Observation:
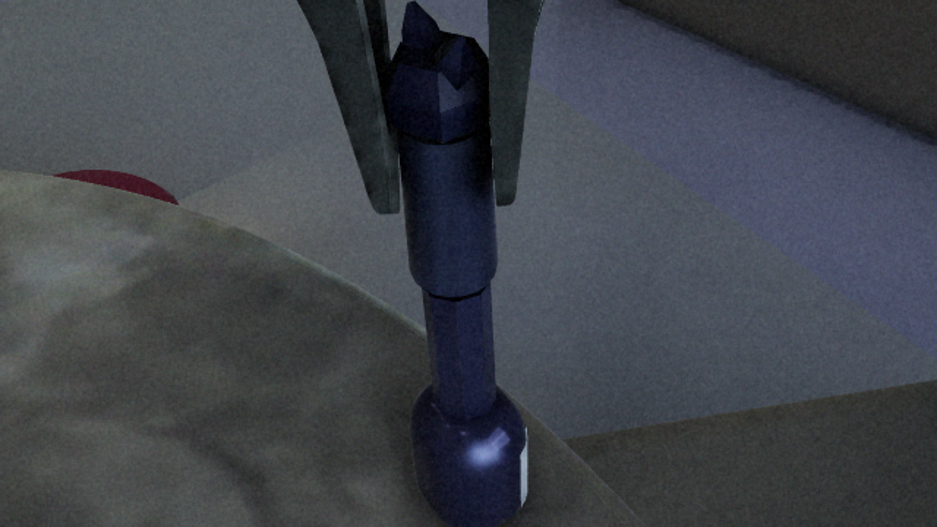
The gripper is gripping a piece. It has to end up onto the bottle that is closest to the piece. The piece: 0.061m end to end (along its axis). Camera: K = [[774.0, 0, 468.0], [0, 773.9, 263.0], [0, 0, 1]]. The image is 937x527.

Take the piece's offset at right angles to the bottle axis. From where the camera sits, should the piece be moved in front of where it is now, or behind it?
in front

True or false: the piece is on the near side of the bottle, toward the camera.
False

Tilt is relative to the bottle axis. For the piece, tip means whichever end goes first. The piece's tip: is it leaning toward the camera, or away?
away
